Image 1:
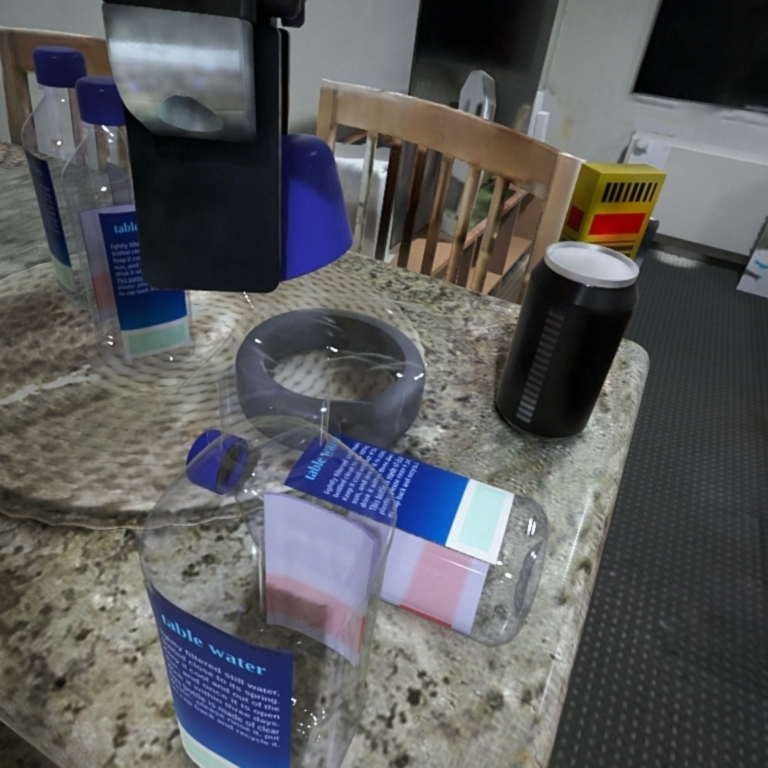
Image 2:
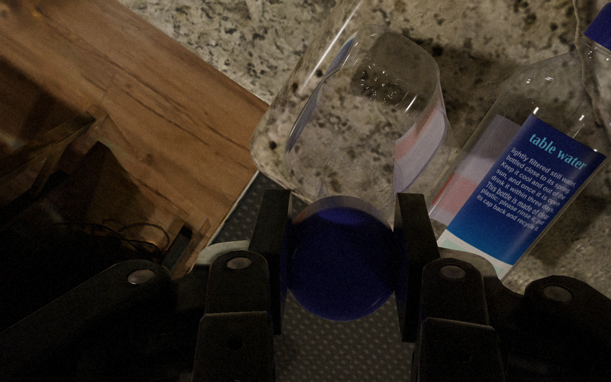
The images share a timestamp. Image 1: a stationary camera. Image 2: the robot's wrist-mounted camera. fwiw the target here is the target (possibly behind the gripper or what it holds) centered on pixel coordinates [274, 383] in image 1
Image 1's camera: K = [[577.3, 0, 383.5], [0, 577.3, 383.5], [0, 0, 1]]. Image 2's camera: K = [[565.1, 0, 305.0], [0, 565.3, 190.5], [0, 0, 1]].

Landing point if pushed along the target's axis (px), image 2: (350, 201)
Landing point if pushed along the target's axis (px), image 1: (275, 387)
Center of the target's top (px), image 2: (355, 201)
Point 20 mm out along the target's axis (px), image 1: (274, 306)
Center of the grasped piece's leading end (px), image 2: (340, 248)
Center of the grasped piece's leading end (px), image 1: (275, 257)
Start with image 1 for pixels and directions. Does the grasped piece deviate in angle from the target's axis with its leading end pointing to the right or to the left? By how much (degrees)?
15° right
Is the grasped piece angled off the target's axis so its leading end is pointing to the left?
No
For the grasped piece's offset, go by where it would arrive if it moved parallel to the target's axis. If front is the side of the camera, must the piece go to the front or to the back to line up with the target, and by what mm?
To the back, 2 mm.
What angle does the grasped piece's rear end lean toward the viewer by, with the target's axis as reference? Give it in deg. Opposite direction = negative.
-8
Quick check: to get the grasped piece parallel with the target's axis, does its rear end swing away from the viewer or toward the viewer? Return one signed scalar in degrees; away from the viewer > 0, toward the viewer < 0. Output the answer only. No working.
-8
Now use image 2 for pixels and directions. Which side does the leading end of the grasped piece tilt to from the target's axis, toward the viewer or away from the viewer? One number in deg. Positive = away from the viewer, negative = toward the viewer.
17
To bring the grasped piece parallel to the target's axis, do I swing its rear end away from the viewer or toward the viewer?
Away
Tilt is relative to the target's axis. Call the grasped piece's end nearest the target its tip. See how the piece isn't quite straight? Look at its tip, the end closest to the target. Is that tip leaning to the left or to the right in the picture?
Left
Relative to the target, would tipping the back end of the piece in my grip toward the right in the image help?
No
